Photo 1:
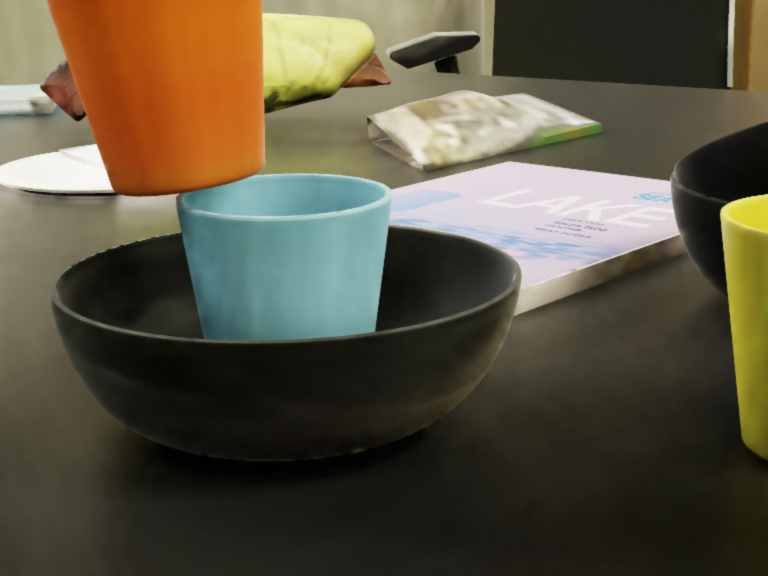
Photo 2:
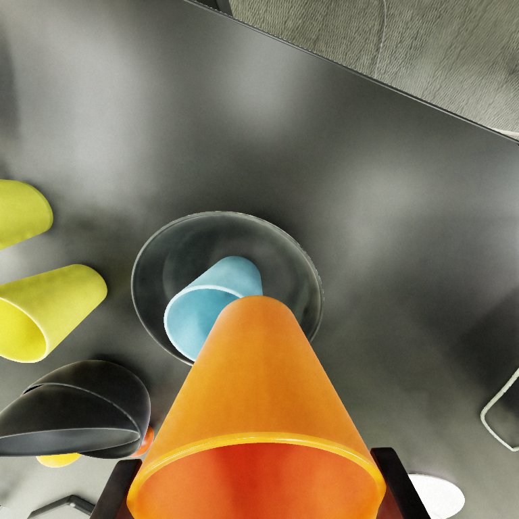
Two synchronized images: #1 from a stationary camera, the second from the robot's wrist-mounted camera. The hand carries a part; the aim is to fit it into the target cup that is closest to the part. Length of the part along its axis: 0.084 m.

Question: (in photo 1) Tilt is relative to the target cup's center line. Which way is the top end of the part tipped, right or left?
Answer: It's tipped left.
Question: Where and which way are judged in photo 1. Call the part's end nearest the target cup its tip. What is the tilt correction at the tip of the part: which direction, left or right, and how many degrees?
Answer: Left, 7°
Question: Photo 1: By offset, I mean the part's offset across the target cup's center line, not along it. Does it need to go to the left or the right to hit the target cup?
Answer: right
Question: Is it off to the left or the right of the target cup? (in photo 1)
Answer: left
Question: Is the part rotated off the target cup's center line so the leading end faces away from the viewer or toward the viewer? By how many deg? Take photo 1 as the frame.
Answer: 1° toward
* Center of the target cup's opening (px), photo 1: (284, 193)
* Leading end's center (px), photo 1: (189, 179)
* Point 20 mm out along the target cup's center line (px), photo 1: (282, 138)
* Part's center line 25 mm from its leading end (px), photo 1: (177, 110)
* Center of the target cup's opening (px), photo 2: (214, 331)
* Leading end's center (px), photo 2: (256, 328)
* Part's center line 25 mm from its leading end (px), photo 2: (256, 358)
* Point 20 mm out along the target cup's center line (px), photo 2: (205, 353)
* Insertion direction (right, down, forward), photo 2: [0.09, -0.39, 0.92]
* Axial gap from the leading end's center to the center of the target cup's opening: 5.9 mm
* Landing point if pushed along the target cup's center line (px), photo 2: (257, 322)
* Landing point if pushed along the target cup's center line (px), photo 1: (190, 196)
